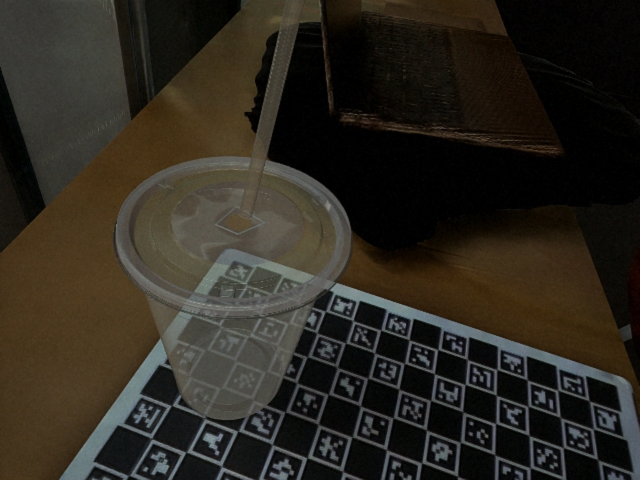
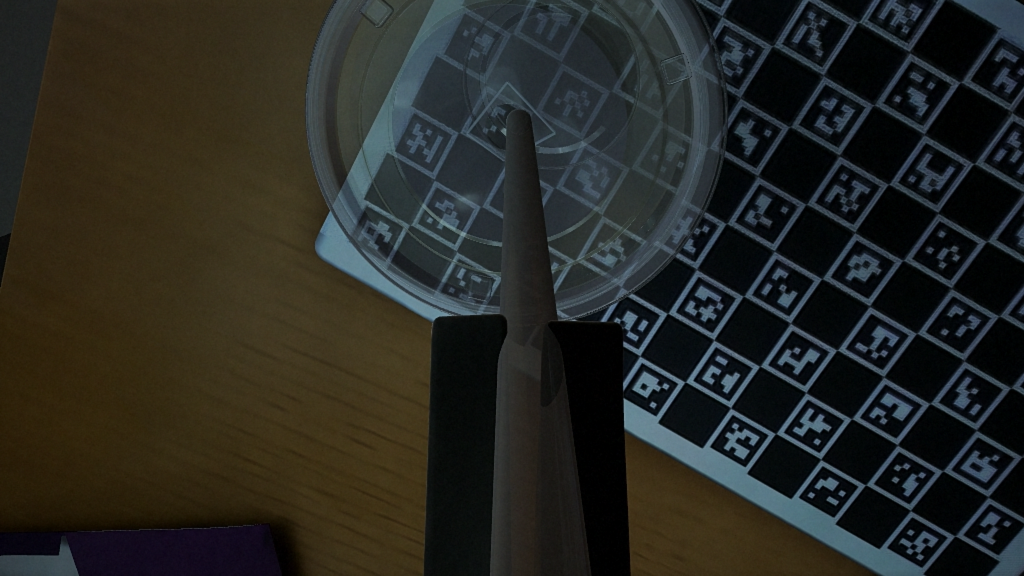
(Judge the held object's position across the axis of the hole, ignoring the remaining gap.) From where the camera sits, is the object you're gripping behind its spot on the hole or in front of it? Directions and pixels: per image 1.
Behind
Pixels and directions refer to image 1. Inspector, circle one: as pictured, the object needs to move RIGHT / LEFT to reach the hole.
Left
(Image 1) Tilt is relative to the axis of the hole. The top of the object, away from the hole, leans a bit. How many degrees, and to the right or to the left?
8.6° to the right
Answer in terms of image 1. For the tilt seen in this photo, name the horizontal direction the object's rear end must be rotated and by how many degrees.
Left, 8.6°
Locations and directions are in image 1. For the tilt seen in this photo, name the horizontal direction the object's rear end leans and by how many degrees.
Right, 8.6°
